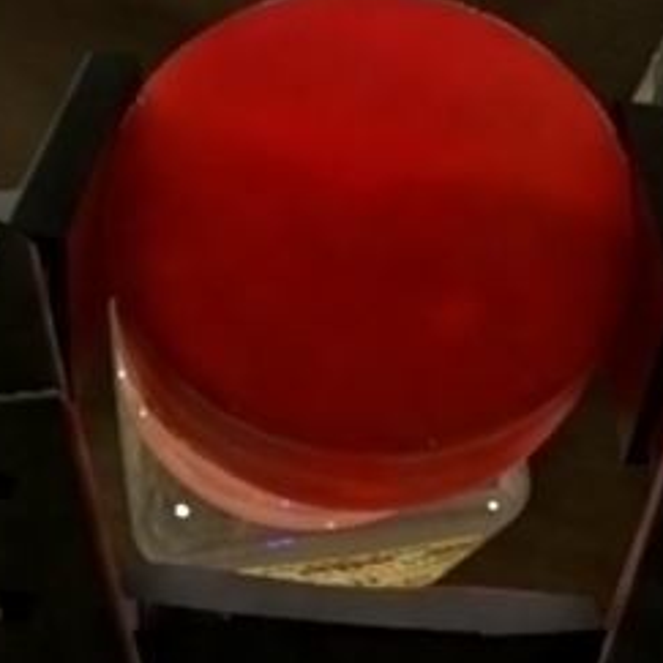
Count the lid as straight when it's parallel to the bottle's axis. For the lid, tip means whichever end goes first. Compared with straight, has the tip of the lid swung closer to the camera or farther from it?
closer
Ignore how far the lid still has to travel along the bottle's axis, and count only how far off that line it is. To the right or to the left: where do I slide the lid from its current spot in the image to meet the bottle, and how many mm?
To the left, 5.3 mm
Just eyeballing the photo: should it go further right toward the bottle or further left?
It should go further left.
